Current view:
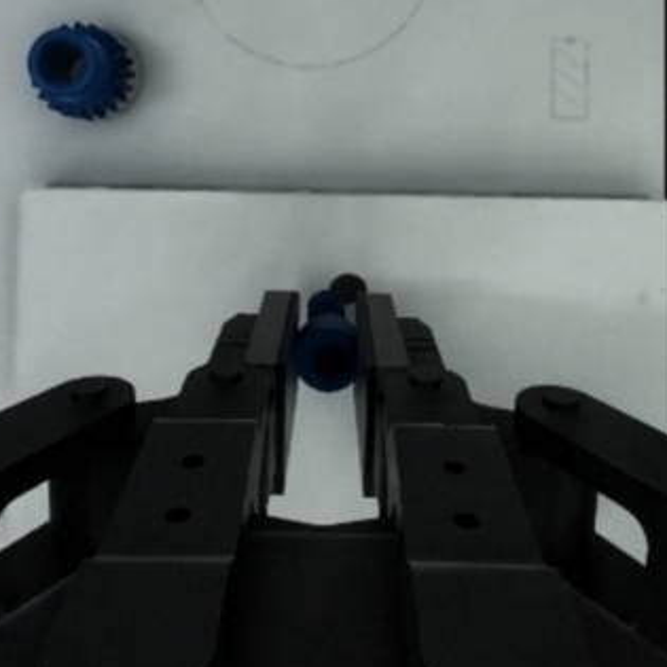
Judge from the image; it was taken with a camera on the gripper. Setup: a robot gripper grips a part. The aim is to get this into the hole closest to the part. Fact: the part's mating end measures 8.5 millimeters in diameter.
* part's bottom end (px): [325, 307]
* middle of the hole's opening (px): [348, 293]
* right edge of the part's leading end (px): [344, 306]
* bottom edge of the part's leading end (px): [325, 324]
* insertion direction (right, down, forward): [-0.01, 0.05, 1.00]
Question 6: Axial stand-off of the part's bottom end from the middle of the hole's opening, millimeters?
Hard to tell when looking along the axis: about 0 to 8 mm. A look from the side would help.
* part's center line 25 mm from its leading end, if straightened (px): [324, 326]
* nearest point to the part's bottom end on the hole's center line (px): [348, 295]
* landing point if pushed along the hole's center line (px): [325, 305]
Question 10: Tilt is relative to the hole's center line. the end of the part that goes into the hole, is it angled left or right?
left
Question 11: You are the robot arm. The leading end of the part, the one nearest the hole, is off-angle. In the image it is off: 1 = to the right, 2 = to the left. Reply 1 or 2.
2
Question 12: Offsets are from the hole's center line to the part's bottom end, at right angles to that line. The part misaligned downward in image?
Yes
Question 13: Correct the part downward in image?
No
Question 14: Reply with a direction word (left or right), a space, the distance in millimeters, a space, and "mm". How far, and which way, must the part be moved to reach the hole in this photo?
right 5.1 mm
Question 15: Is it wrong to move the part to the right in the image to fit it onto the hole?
No
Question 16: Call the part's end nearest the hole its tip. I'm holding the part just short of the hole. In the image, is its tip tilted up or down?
Up
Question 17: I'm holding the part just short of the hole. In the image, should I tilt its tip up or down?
Down
